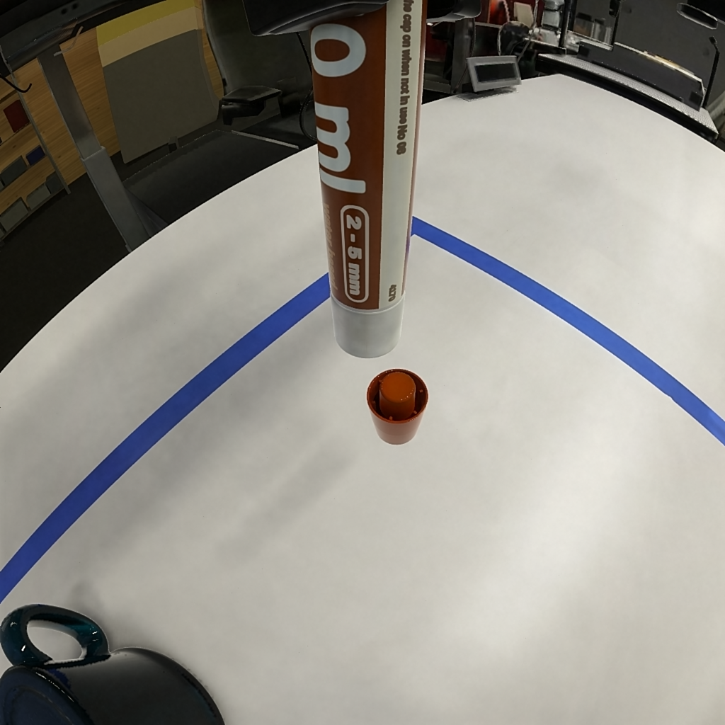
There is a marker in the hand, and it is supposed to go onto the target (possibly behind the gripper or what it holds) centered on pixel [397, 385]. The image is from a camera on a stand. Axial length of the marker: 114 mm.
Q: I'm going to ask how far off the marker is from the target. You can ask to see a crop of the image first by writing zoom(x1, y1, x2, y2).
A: zoom(260, 180, 520, 440)
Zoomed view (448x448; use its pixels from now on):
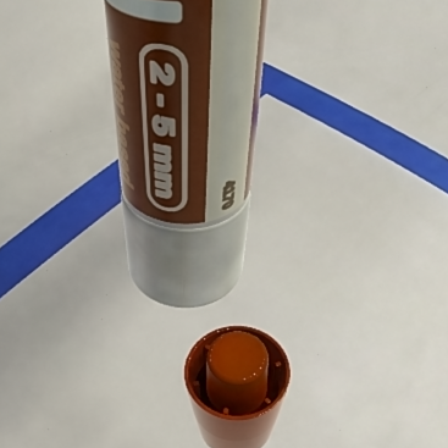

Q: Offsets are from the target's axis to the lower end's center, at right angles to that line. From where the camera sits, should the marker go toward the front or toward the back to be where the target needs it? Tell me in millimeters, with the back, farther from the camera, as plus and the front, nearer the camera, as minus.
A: -9.2 mm

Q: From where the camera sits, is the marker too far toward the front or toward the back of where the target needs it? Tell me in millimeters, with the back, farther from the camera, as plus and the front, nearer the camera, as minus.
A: +9.2 mm

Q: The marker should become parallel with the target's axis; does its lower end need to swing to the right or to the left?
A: right

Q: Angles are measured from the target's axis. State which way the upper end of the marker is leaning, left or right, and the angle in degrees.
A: Right, 4 degrees

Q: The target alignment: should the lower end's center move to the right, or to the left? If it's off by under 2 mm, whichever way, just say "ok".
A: right

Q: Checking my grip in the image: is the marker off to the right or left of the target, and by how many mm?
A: Left, 7.5 mm

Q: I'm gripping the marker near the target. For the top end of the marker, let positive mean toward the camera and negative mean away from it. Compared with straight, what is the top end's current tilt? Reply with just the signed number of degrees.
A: -3

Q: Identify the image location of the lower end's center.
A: [185, 263]

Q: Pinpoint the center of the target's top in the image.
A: [237, 355]

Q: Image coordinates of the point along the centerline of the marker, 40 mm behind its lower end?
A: [186, 25]

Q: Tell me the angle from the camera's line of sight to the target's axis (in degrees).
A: 29°

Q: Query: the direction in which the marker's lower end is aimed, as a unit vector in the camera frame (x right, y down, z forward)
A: [0.01, 0.59, 0.81]

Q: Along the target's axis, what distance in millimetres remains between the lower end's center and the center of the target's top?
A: 13.0 mm

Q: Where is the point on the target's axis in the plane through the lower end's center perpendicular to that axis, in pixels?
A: [238, 311]

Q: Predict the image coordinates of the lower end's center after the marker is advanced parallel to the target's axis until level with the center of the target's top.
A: [190, 309]
